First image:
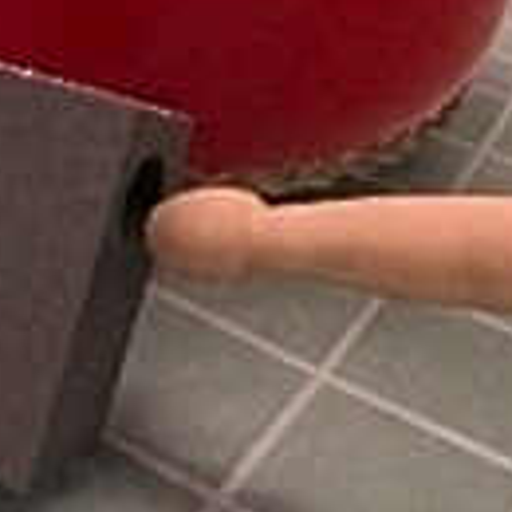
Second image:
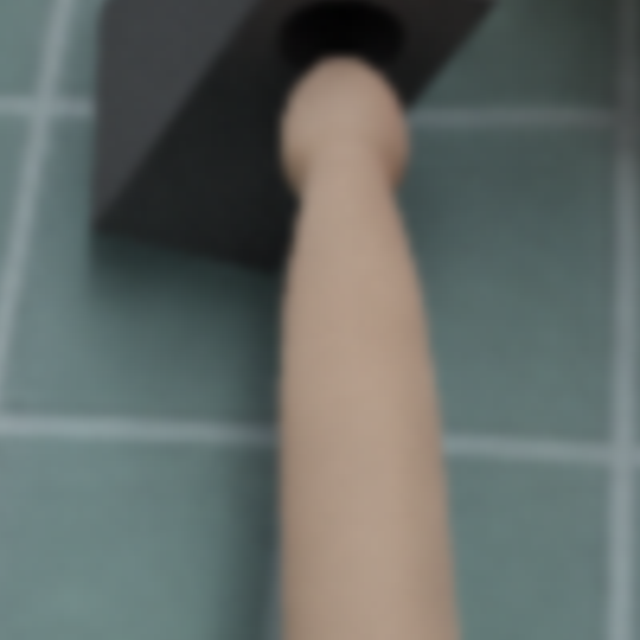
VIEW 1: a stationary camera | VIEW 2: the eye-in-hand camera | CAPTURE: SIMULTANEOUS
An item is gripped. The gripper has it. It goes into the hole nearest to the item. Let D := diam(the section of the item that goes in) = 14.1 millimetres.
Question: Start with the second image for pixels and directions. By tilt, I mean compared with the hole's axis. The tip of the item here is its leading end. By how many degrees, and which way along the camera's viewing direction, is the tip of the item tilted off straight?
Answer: 16° away from the camera
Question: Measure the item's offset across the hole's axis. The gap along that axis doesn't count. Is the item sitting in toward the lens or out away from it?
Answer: out
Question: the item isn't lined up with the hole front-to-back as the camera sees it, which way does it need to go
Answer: forward, toward the camera
